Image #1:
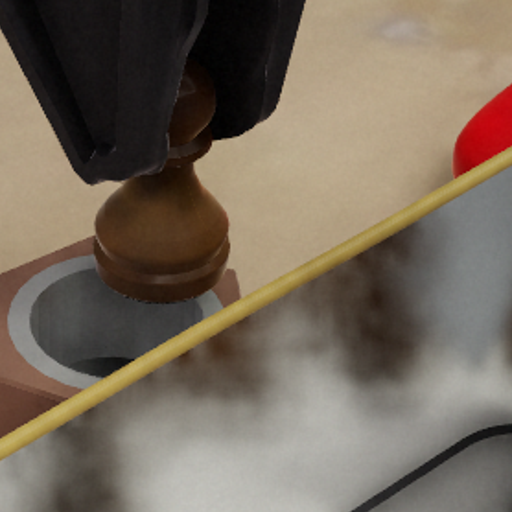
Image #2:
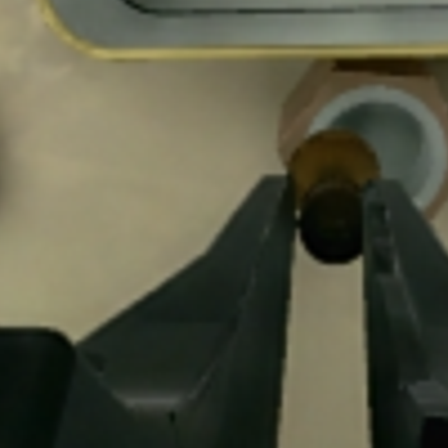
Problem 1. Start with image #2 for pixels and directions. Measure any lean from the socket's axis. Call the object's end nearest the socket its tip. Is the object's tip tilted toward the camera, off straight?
Yes.
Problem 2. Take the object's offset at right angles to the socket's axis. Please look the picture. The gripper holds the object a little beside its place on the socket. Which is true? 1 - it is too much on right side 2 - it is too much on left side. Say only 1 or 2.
2
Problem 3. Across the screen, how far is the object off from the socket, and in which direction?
7.5 mm to the left
